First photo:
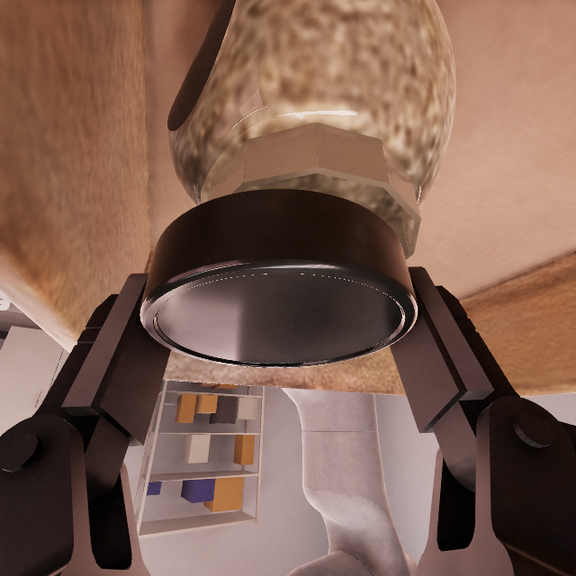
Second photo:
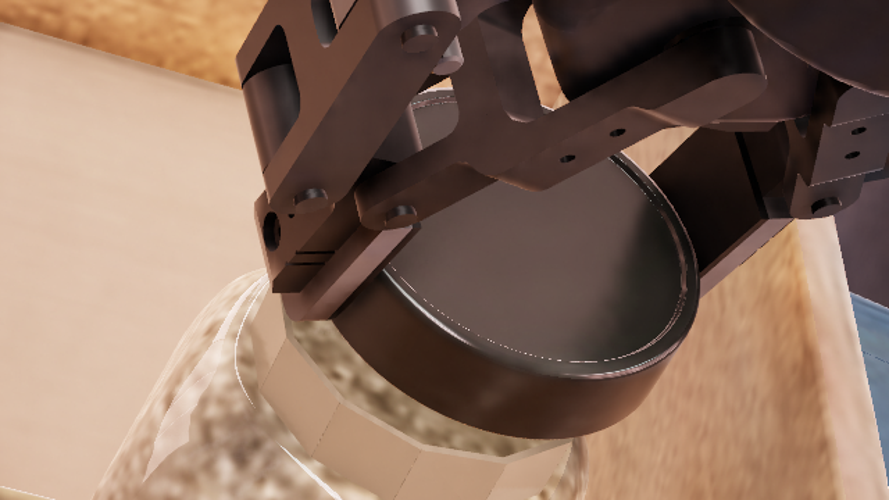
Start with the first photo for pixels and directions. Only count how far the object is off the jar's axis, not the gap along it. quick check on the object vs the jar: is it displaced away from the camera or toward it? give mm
away from the camera, 2.9 mm
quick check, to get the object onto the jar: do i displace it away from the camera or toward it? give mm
toward the camera, 2.9 mm
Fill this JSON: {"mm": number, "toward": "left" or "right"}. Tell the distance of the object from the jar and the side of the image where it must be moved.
{"mm": 8.0, "toward": "right"}
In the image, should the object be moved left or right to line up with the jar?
Right
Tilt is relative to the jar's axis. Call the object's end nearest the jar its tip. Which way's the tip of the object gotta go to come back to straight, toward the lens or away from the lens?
Toward
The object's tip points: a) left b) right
a
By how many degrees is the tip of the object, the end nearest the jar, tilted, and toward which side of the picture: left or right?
2° to the left
